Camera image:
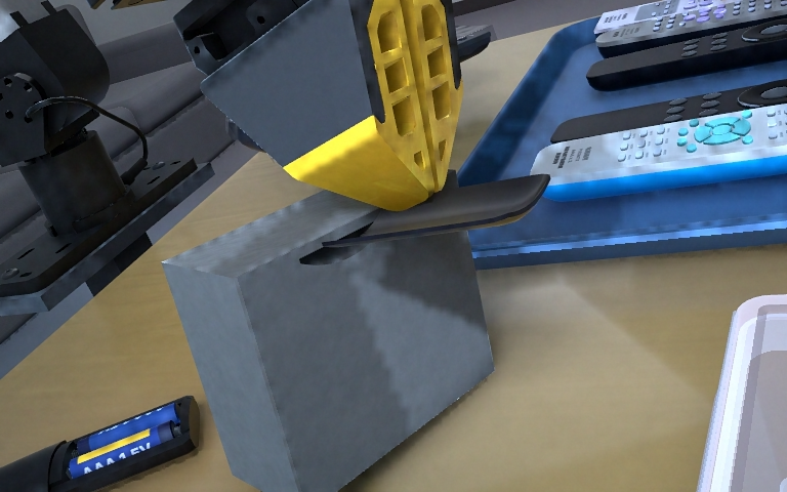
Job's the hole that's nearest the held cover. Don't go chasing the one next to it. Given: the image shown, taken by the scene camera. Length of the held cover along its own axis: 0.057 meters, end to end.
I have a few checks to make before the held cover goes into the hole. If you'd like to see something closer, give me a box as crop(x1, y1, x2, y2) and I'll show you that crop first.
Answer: crop(210, 40, 550, 380)
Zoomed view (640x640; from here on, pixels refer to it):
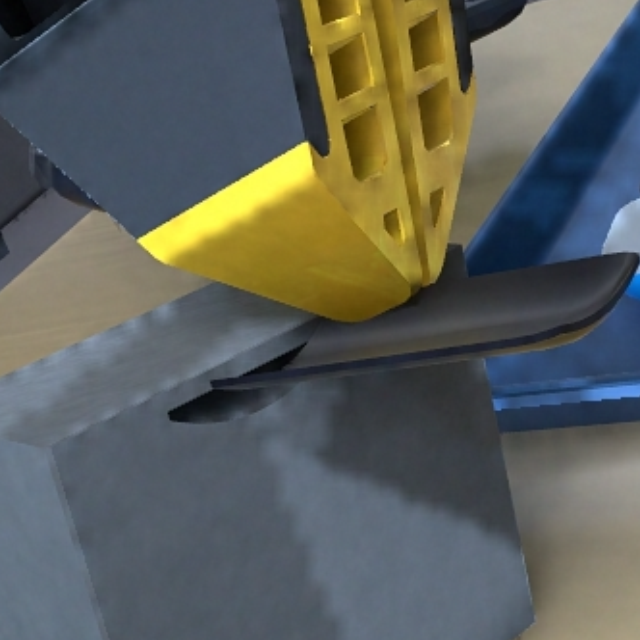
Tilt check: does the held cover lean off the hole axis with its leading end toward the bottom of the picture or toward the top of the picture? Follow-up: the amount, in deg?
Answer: 13° down
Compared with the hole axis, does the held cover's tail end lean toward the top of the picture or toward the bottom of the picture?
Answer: Up
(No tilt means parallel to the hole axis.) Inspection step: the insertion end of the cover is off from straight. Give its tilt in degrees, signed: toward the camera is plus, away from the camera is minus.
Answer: 11°
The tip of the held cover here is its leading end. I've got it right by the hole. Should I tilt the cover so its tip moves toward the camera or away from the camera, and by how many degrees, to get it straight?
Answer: Tip away from the camera, 11°
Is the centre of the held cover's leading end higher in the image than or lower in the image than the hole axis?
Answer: Higher
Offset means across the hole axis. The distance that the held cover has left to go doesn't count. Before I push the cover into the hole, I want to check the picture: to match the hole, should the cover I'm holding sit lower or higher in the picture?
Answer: lower
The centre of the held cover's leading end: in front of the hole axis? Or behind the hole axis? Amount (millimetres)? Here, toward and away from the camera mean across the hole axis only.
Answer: 2 mm in front
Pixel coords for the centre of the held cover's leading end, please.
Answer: (279, 356)
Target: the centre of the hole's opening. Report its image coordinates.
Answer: (260, 387)
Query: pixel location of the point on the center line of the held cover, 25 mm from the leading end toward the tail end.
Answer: (412, 335)
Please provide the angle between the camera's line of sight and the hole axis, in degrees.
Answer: 41
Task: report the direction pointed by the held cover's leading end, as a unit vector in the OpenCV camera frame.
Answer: [-0.82, 0.11, 0.56]
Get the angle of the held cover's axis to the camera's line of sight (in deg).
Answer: 54
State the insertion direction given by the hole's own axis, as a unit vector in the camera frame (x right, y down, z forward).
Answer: [-0.69, -0.09, 0.72]
